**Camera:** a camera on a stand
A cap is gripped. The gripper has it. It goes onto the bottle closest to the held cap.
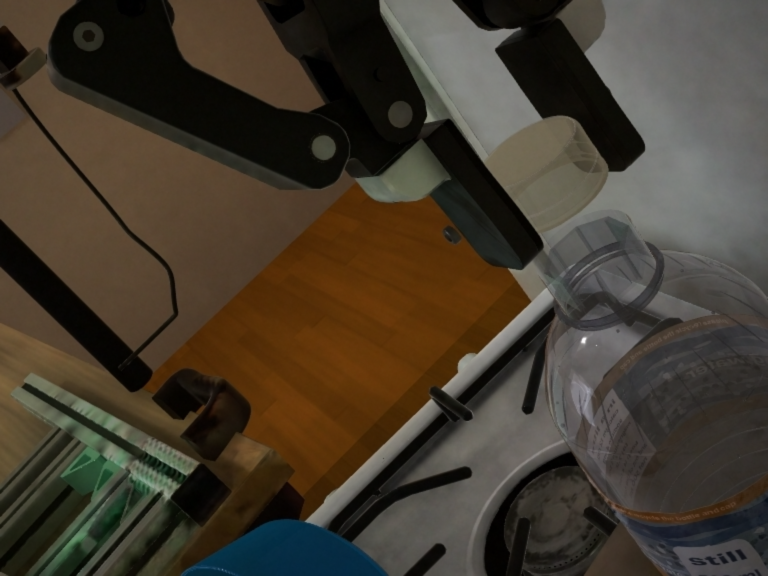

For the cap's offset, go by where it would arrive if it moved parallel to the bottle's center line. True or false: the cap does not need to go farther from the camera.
True
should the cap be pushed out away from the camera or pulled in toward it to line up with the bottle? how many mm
pulled in toward the camera, 5 mm
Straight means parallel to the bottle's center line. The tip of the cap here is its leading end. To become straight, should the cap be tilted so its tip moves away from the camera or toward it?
It should be tilted so its tip moves away from the camera.
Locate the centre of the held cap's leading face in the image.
[554, 195]
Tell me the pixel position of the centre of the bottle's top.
[585, 249]
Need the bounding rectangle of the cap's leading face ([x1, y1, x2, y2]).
[502, 156, 608, 236]
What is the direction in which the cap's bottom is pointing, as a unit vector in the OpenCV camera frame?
[0.56, 0.71, 0.42]
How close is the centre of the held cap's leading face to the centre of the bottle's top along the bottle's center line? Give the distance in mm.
14 mm
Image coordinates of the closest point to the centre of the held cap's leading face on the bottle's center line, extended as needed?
[556, 206]
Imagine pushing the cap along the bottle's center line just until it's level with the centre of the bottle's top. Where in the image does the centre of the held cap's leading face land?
[582, 238]
